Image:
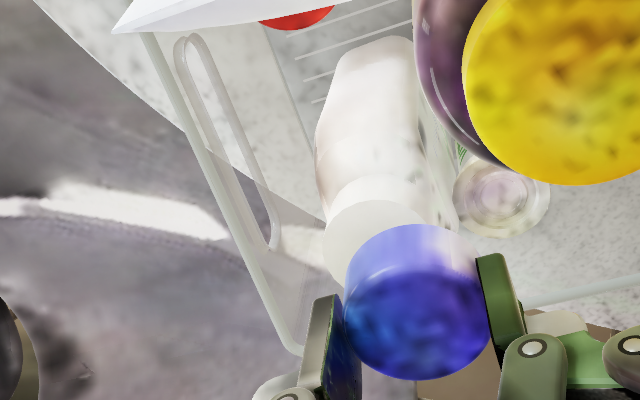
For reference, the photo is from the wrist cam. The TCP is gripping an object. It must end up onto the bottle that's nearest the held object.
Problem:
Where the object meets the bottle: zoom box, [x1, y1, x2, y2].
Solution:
[250, 50, 570, 370]
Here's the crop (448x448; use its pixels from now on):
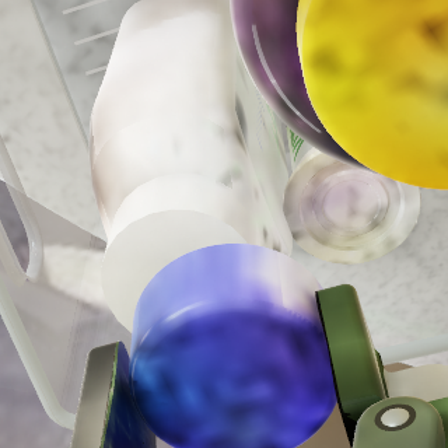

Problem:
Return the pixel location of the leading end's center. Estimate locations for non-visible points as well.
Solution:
[231, 327]

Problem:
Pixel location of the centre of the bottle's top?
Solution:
[180, 282]

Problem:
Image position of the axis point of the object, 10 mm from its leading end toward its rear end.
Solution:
[234, 362]

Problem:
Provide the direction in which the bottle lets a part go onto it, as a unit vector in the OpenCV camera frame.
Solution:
[0.10, -0.47, 0.88]

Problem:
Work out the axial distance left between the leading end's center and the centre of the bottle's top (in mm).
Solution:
29.4

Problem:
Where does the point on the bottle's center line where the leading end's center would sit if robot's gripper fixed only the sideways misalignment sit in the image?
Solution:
[176, 361]

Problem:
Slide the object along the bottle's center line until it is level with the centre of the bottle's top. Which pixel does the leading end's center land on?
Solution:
[230, 250]

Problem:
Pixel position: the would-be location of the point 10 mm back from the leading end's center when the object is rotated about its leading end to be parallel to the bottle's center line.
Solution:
[232, 358]

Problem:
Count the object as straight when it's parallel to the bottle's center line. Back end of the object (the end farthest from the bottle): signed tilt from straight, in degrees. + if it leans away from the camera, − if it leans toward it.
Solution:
5°

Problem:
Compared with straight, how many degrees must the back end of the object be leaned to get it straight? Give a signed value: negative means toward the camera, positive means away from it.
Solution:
-5°

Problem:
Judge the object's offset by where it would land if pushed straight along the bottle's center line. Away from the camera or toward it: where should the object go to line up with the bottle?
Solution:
Away from it

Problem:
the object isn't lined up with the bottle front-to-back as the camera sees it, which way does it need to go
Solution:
back, away from the camera

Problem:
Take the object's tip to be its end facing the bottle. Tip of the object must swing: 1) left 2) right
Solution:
2
